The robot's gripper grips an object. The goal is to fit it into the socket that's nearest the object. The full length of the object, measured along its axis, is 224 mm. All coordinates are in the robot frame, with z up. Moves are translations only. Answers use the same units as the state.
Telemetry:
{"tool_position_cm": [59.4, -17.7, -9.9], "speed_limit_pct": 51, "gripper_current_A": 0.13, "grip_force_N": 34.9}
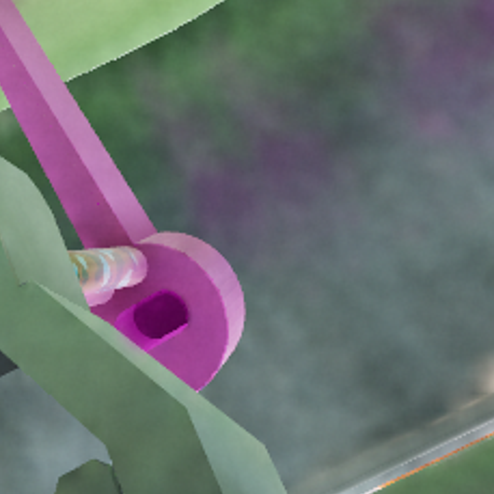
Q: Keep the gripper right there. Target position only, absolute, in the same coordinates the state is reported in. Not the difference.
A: [59.4, -17.7, -9.9]
